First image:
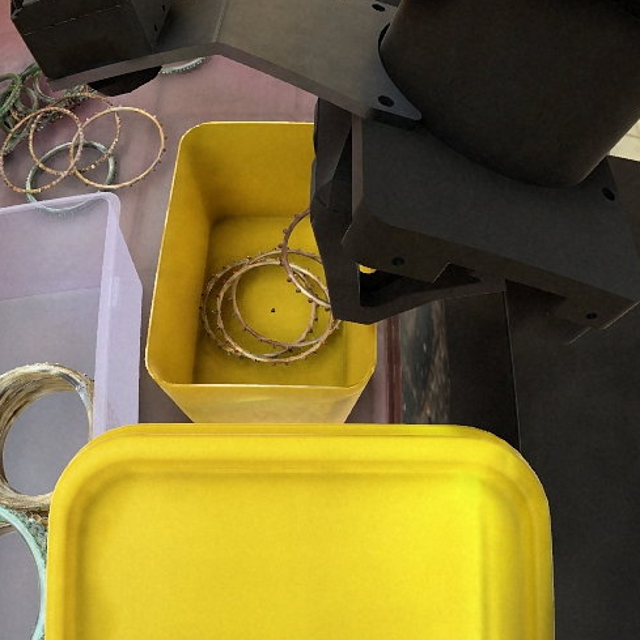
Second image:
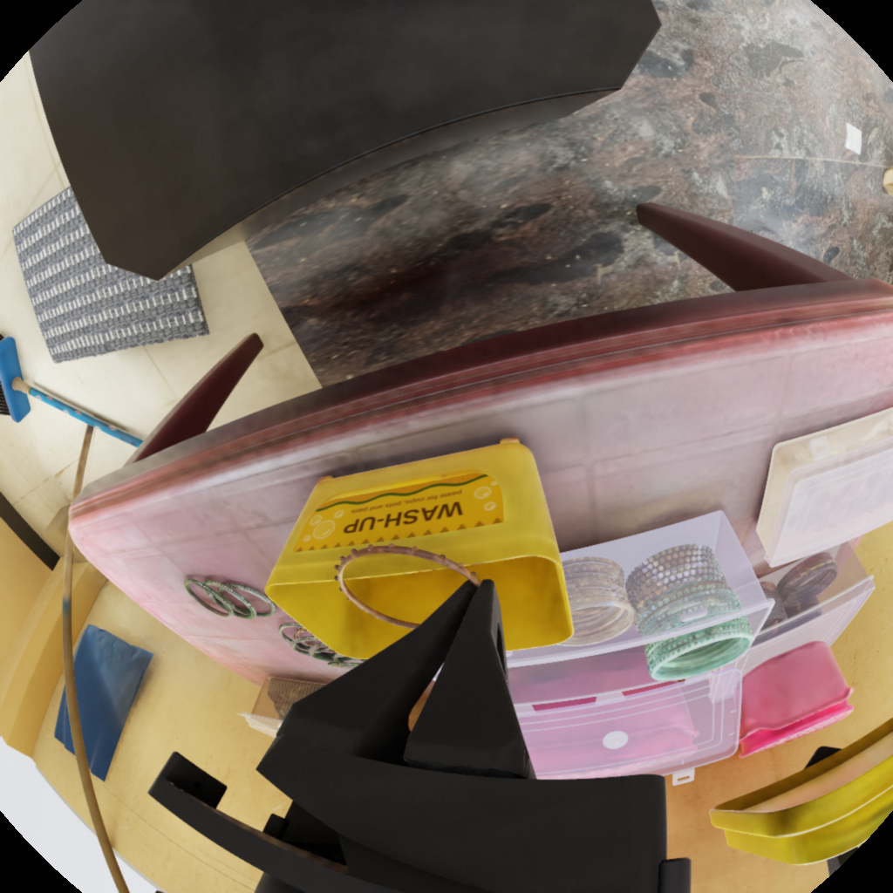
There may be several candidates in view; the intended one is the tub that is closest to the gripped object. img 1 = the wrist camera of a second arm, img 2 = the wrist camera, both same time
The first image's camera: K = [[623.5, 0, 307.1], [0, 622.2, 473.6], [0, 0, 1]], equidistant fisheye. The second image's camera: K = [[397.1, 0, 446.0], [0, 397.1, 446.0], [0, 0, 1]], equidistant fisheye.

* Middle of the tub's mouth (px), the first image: (267, 237)
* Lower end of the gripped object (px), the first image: (355, 255)
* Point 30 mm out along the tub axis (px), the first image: (264, 191)
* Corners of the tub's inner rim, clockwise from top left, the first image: (184, 125), (368, 128), (373, 390), (145, 384)
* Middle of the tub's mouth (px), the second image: (422, 623)
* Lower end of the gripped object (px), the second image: (411, 591)
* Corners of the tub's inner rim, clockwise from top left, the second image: (257, 584), (557, 548), (572, 640), (345, 658)
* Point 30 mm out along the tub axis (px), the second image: (416, 687)
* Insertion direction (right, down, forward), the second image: [0.05, -0.62, 0.78]
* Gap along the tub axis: 4.0 mm
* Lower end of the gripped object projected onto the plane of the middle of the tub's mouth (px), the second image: (413, 582)
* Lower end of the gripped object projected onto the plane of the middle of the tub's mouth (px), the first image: (354, 260)
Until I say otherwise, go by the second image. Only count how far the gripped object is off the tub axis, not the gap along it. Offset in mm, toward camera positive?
34.2 mm
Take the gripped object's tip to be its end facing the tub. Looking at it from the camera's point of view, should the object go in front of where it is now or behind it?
behind
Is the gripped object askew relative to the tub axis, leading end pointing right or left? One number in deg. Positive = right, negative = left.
6
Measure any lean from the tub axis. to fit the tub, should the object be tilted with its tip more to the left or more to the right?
left
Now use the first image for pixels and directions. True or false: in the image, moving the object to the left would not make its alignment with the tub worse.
True
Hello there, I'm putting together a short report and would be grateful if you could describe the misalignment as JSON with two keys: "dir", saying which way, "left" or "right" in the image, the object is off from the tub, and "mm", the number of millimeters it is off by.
{"dir": "right", "mm": 33.6}
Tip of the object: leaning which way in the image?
Left
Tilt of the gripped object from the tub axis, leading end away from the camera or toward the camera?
Toward
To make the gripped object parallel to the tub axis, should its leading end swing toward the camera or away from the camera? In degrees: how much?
Away, 5°
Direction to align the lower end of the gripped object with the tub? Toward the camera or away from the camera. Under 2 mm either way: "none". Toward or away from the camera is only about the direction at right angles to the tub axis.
Away
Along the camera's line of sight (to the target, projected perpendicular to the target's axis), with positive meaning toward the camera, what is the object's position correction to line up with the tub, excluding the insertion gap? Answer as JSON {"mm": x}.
{"mm": -8.5}
